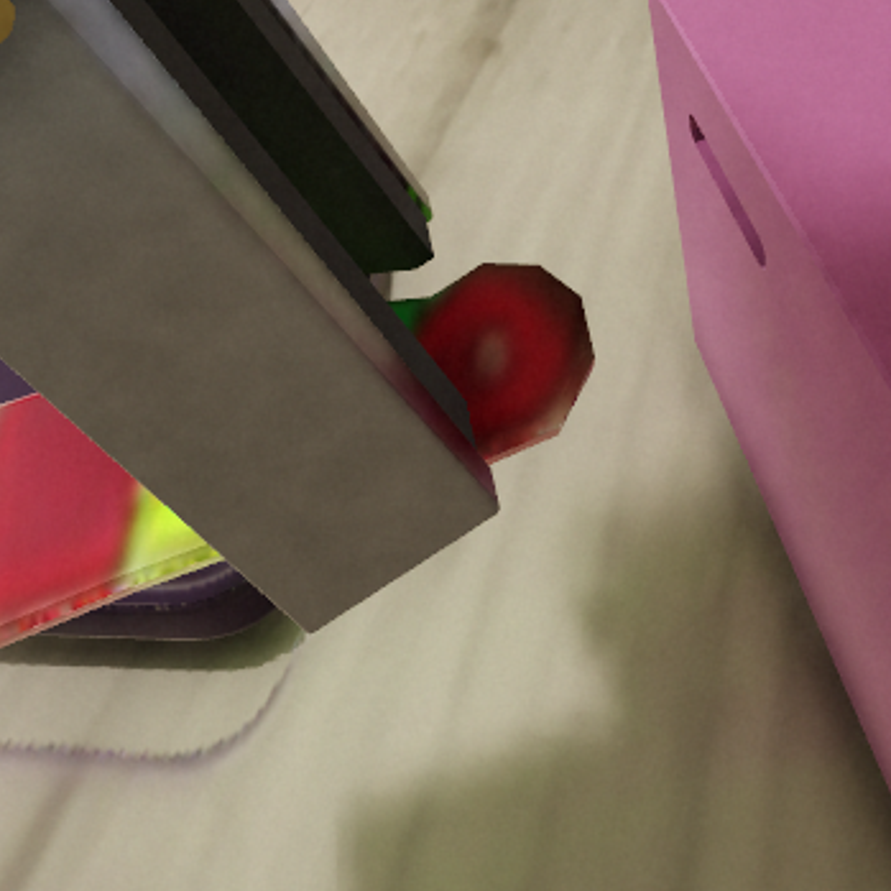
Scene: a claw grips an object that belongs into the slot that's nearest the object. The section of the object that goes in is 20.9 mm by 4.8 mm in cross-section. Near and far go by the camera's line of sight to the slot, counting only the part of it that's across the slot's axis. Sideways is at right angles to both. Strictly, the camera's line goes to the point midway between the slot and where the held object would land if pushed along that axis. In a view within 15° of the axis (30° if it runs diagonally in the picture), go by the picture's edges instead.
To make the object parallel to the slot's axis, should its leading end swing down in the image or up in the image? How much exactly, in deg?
Down, 1 deg

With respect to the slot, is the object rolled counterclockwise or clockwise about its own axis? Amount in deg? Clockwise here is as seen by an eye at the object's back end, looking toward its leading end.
Clockwise, 11 deg

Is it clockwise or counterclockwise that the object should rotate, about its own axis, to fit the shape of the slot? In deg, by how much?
Counterclockwise, 11 deg

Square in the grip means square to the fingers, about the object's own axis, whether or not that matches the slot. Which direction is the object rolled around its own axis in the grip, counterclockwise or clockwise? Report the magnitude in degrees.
Clockwise, 21 deg
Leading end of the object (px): [589, 324]
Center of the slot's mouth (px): [724, 186]
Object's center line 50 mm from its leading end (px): [169, 465]

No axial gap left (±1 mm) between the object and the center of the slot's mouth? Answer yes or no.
No
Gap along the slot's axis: 20.5 mm
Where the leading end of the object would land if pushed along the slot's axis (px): [753, 272]
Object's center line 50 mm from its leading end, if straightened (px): [169, 456]
